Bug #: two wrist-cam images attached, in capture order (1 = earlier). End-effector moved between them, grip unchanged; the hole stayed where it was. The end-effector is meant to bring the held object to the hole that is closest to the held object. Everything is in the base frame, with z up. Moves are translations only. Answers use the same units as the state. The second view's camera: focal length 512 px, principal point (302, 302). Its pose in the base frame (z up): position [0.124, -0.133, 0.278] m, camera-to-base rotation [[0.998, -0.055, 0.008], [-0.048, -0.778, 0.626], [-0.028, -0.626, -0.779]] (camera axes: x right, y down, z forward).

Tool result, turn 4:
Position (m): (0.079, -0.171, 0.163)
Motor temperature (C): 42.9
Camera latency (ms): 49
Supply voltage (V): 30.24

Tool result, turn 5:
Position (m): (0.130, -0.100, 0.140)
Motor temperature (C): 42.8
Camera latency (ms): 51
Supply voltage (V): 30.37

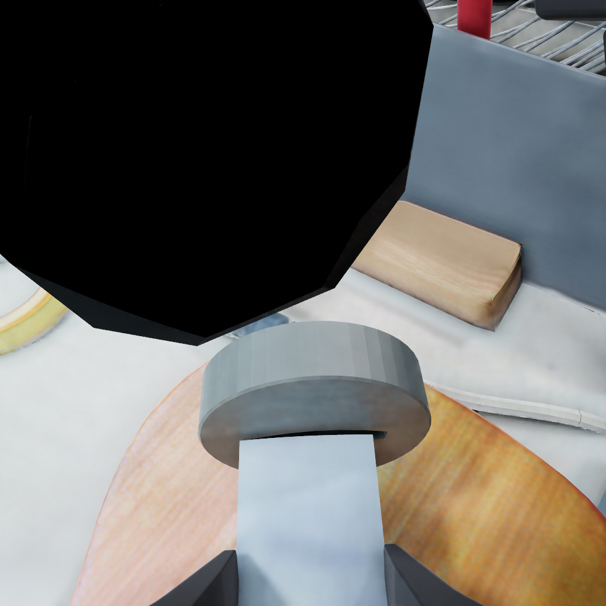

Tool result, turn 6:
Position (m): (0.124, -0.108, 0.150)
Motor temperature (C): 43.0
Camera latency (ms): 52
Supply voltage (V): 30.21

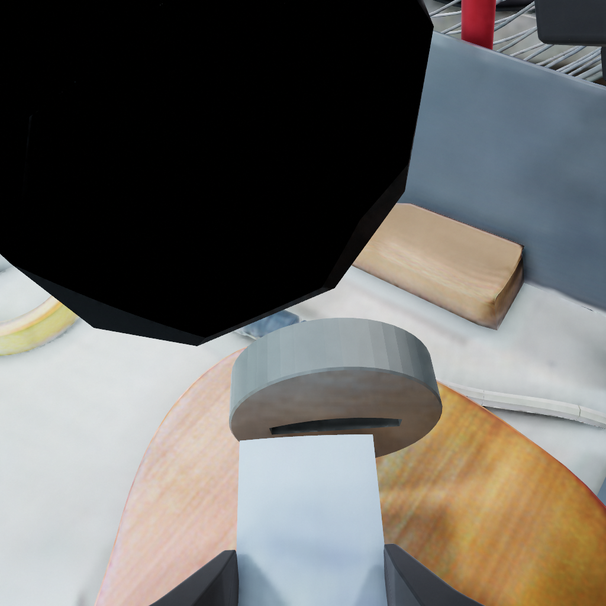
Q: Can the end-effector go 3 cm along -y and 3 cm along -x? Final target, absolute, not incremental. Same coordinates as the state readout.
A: (0.094, -0.138, 0.150)
